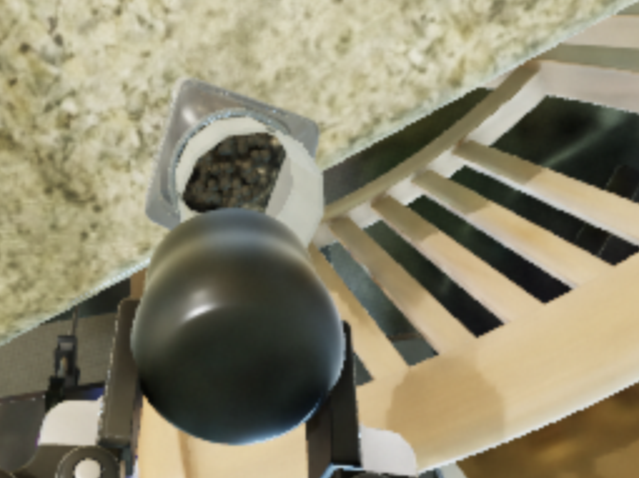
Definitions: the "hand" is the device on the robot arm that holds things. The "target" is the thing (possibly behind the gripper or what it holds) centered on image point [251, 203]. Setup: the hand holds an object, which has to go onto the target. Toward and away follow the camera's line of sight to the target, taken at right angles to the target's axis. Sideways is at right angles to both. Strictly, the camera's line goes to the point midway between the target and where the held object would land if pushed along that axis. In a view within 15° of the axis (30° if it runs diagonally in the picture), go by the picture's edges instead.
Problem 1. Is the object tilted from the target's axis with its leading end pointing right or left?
Right

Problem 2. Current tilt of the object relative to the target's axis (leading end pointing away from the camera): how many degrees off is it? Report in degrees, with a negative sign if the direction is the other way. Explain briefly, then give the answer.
Leading end at (230, 287)
30 mm back along its center line: (237, 351)
If it were straight, that would be at (243, 333)
The difference has a component of 15.6 px away from the camera
At about 3.96 px/mm, that's 15.6 / 3.96 = 3.9 mm
Its back end leans asin(3.9 / 30) = 7° that way, so its leading end points towards the camera
Final answer: -7

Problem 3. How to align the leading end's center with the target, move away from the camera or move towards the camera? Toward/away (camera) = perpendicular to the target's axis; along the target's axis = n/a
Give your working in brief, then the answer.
Leading end at (230, 287), target at (251, 203)
Gap along the axis ≈ 7.2 mm
Pushed straight on, it lands at (227, 279)
Its miss has a component of 59.8 px away from the camera
Scale that way ≈ 3.44 px/mm
Offset = 59.8 / 3.44 = 17.4 mm
Final answer: Towards
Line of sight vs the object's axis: 30 degrees
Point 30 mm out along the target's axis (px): (269, 231)
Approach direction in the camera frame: [-0.06, -0.36, 0.93]
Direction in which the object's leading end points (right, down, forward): [-0.02, -0.51, 0.86]
